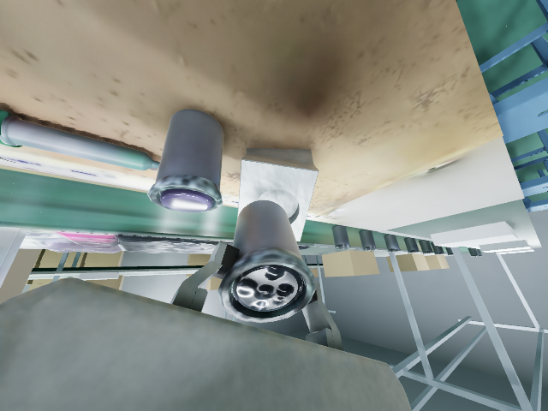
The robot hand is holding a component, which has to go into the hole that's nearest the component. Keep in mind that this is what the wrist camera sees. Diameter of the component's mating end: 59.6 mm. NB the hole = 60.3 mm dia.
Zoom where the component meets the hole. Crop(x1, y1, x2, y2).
crop(140, 140, 330, 330)
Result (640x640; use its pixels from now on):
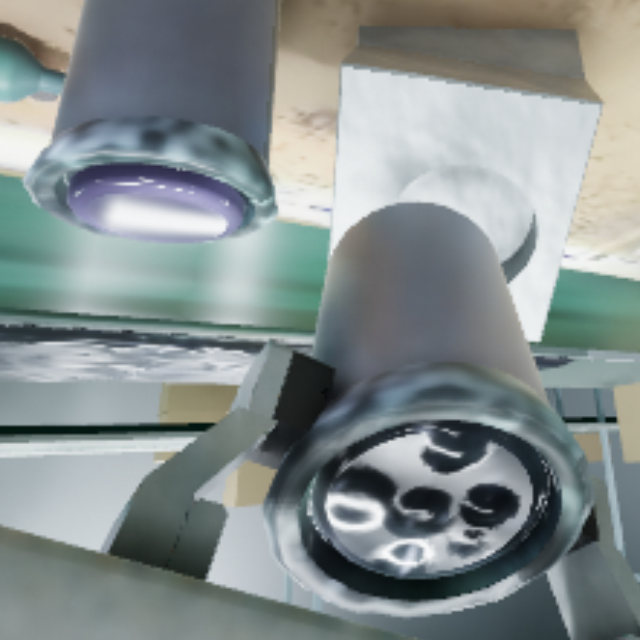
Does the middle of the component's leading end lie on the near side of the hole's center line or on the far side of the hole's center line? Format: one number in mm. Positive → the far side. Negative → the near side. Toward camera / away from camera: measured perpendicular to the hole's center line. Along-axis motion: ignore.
-1
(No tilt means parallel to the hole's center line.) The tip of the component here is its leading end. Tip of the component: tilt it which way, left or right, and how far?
7° to the right
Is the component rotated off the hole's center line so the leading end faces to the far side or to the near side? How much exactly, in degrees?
far side, 1°
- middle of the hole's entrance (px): (462, 234)
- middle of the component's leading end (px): (414, 275)
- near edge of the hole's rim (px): (470, 164)
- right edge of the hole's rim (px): (537, 241)
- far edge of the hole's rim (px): (456, 296)
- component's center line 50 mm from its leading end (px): (421, 370)
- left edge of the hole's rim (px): (388, 228)
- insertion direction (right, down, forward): [0.03, -0.44, 0.90]
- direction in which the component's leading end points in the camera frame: [-0.10, -0.43, 0.90]
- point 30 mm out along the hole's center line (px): (462, 273)
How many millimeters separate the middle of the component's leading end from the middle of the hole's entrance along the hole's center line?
Unclear at this size: probably 17 to 42 mm. A closer look would help.
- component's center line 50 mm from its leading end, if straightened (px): (398, 372)
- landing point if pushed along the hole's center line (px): (421, 229)
